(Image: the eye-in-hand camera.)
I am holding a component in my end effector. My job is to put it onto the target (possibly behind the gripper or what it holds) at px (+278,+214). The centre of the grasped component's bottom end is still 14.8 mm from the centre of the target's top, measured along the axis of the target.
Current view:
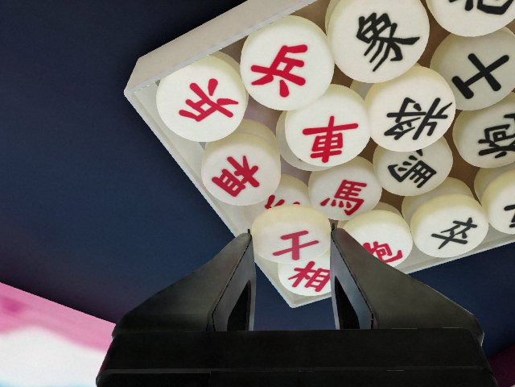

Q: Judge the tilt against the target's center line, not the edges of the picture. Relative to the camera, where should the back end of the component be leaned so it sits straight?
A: Toward the camera
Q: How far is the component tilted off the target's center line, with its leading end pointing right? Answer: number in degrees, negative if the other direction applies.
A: -0.1
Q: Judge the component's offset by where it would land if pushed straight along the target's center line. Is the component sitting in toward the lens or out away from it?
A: in
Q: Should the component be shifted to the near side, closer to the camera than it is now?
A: No
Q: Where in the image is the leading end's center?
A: [290, 223]
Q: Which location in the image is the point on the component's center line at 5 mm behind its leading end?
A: [291, 236]
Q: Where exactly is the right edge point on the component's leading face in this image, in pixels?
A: [329, 222]
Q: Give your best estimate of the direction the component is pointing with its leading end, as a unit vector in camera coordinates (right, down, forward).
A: [0.00, -0.81, 0.58]
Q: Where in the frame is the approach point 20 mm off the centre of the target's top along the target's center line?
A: [279, 254]
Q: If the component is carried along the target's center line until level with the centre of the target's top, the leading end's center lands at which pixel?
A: [289, 195]
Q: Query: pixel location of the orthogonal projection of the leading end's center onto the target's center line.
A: [278, 243]
